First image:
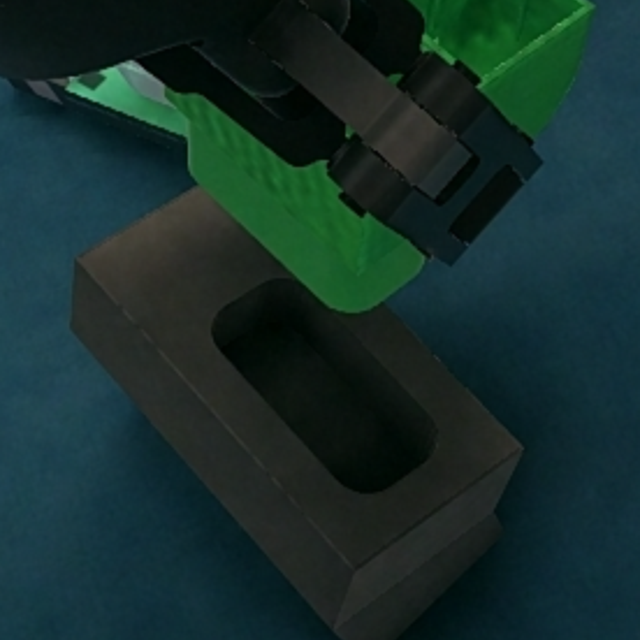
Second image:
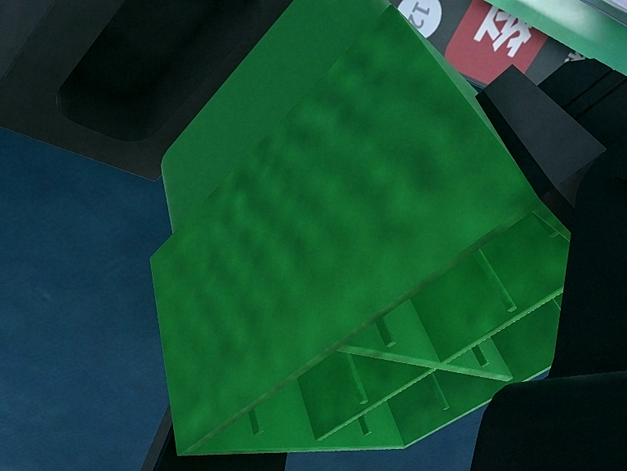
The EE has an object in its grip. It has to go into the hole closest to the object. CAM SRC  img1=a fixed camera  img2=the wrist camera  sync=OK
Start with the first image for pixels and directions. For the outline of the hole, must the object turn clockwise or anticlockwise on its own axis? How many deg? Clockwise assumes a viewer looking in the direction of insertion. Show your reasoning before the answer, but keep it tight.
Across its leading end, its midline runs from (219, 128) to (395, 292)
Matched to the hole, that would run from (221, 126) to (392, 294)
So it's rolled about 2° anticlockwise
Final answer: Clockwise, 2°
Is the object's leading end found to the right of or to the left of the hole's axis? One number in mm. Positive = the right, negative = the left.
-14.2
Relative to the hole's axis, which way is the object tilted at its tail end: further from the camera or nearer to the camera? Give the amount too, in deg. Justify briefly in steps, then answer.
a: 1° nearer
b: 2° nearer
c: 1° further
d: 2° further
Leading end at (304, 208)
10 mm back along its center line: (306, 181)
If it were straight, that would be at (311, 181)
The difference has a component of 1.1 px nearer to the camera
At about 3.62 px/mm, that's 1.1 / 3.62 = 0.3 mm
Its tail end leans asin(0.3 / 10) = 2° that way, so its leading end points further from the camera
Final answer: b
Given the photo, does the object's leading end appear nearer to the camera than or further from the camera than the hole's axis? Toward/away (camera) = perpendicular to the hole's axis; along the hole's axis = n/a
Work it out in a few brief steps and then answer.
The first image: leading end at (304, 208), hole at (323, 382)
The second image: leading end at (280, 107), hole at (158, 56)
Let g be the gap along the axis, d the offset away from the first image's camera, and s the offset to the right in the first image
s ≈ -14.2 mm
In the first image it looks 36.3 mm out along the axis: 0.53 g + 0.85 d + 0.03 s = 36.3
In the second image it looks 21.9 mm across the axis (right is positive): 0.99 d - 0.15 s = 21.9
Solving: g = 37.3 mm, d = 20.0 mm
Final answer: Further
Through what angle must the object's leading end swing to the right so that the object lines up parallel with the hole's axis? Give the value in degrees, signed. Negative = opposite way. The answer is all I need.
-5
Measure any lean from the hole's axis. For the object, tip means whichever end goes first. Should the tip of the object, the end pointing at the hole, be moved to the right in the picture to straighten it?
No
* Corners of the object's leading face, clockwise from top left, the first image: (172, 159), (264, 97), (440, 258), (348, 327)
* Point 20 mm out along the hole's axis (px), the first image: (336, 337)
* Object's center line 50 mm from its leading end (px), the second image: (364, 308)
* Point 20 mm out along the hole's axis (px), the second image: (171, 110)
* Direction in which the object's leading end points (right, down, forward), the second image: [-0.29, -0.76, 0.58]
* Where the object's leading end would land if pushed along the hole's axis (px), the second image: (239, 4)
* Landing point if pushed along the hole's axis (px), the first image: (283, 299)
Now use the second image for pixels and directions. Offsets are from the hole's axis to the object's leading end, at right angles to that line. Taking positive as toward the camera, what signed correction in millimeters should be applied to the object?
-8.2 mm
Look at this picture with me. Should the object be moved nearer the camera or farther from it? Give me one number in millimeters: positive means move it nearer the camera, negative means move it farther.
-8.2 mm
